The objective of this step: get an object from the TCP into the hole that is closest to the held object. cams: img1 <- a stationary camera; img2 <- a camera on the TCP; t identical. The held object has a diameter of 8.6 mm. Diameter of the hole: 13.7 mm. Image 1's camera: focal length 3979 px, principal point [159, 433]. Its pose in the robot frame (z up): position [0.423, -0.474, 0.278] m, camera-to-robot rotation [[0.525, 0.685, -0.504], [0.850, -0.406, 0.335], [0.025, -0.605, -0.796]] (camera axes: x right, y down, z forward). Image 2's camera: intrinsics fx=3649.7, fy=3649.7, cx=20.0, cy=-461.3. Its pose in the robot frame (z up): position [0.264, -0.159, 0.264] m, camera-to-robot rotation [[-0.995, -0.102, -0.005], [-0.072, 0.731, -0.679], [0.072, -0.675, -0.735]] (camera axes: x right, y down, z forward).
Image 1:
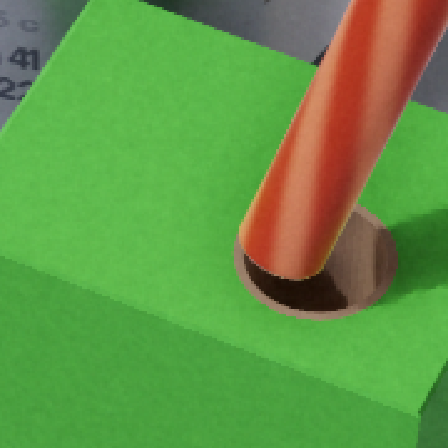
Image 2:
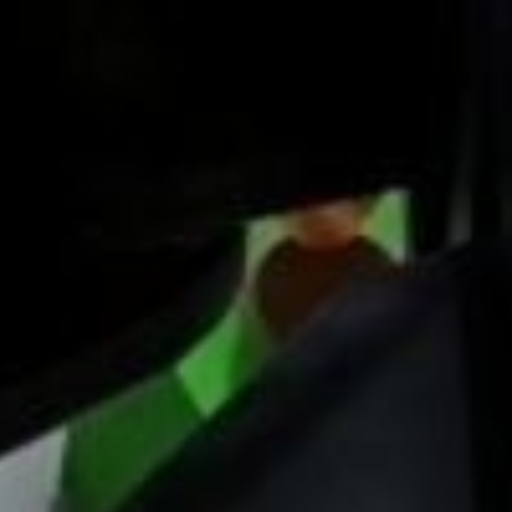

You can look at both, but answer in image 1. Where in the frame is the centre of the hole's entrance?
[315, 255]

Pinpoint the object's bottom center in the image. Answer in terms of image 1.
[280, 250]

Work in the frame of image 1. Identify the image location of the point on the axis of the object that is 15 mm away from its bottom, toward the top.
[340, 129]

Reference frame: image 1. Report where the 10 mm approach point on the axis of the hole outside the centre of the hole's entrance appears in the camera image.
[321, 187]

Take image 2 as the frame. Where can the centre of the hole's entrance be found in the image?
[332, 295]

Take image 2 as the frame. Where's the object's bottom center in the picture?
[321, 199]

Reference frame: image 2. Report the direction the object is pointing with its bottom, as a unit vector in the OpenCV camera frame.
[-0.03, 0.35, 0.94]

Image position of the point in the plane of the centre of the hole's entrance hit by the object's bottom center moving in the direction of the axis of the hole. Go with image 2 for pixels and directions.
[311, 237]

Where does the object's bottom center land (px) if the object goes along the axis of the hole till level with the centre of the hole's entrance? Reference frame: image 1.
[276, 292]

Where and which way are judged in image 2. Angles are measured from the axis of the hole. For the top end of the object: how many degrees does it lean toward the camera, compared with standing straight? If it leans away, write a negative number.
+22°

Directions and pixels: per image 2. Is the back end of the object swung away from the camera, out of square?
No

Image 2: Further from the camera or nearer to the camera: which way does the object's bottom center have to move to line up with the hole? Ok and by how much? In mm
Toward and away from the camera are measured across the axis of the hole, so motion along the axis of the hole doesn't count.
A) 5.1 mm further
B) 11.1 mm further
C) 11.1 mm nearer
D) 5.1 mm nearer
D

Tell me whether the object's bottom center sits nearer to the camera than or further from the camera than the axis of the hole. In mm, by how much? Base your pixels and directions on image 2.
5.1 mm further
